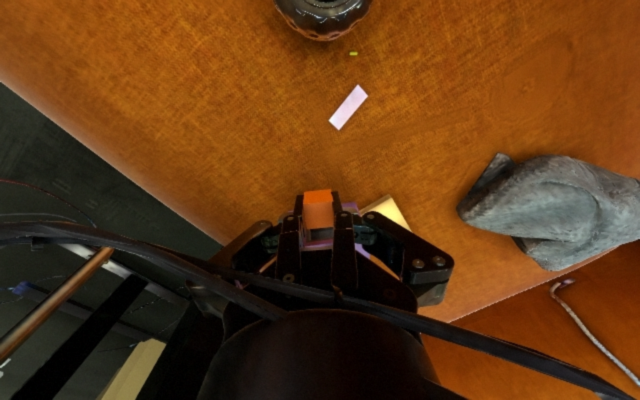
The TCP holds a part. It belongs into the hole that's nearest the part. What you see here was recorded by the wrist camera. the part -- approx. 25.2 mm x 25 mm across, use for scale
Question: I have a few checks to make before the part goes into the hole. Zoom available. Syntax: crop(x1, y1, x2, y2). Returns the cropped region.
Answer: crop(270, 160, 370, 260)
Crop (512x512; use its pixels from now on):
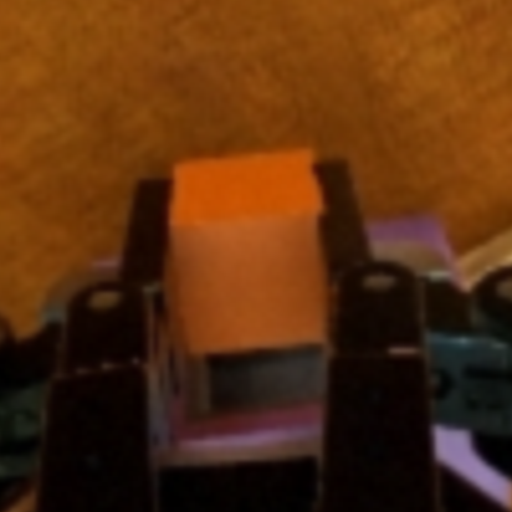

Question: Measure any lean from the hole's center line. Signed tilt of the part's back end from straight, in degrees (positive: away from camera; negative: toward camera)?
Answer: +5.2°

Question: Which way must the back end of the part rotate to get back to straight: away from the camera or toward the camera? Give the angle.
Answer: Toward the camera, 5.2°

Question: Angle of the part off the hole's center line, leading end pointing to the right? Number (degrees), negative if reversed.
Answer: -2.6

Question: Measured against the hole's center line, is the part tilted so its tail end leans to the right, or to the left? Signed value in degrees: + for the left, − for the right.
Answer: -2.6

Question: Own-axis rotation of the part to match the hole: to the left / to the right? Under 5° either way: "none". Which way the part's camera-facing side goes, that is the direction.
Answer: none

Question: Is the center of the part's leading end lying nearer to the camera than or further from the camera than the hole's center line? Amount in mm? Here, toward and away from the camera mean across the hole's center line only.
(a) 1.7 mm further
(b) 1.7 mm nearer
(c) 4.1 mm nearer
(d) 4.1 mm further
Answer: c

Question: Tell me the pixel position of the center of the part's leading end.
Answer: (259, 309)

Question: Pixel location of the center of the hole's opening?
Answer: (270, 350)

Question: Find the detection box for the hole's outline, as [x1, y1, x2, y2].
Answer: [197, 296, 352, 412]

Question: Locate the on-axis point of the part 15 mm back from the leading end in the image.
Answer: (250, 237)

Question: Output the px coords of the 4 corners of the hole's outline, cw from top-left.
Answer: (197, 316), (333, 296), (352, 390), (198, 412)

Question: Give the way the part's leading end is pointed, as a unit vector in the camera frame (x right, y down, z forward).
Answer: [0.10, 0.89, 0.44]

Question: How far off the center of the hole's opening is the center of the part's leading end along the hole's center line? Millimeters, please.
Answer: 13.3 mm

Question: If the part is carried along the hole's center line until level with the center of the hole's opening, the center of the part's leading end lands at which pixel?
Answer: (268, 365)
